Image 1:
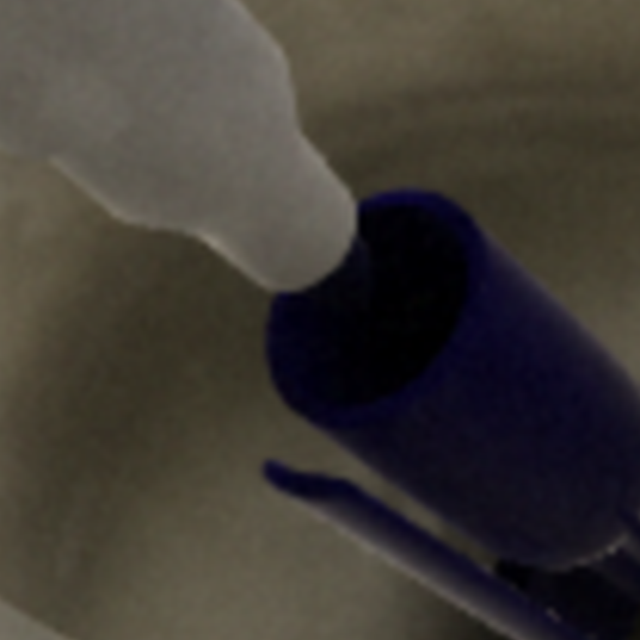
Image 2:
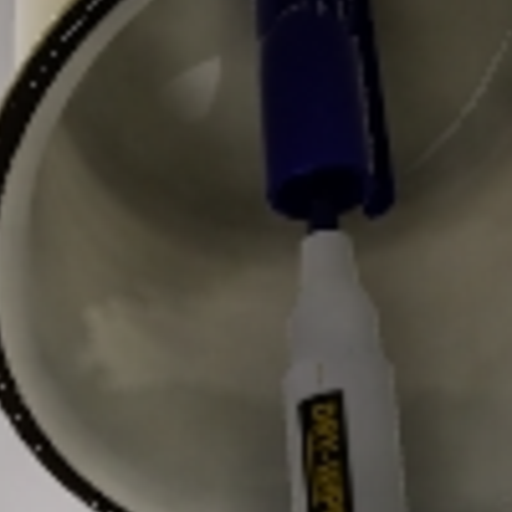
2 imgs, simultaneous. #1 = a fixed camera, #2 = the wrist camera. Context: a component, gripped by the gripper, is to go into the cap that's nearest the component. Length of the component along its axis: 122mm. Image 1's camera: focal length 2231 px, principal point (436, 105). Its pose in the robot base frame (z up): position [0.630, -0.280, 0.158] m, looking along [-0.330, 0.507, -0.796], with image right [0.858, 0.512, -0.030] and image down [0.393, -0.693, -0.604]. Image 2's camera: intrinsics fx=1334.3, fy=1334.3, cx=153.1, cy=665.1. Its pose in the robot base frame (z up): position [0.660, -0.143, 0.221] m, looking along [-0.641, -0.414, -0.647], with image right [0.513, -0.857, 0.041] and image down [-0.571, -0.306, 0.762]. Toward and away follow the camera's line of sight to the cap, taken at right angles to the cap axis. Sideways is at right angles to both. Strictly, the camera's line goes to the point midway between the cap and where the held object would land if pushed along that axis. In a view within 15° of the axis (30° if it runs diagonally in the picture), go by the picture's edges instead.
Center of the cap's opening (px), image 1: (371, 303)
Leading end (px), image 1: (364, 298)
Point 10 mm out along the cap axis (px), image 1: (277, 225)
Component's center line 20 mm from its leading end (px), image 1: (183, 118)
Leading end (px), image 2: (321, 198)
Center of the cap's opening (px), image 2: (320, 193)
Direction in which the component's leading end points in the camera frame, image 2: [-0.05, -0.96, 0.26]
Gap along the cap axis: 0.8 mm
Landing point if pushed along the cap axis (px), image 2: (321, 193)
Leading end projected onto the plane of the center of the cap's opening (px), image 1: (371, 304)
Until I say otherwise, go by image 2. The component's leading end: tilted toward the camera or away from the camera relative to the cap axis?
Away
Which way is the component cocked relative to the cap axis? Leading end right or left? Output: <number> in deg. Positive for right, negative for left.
0
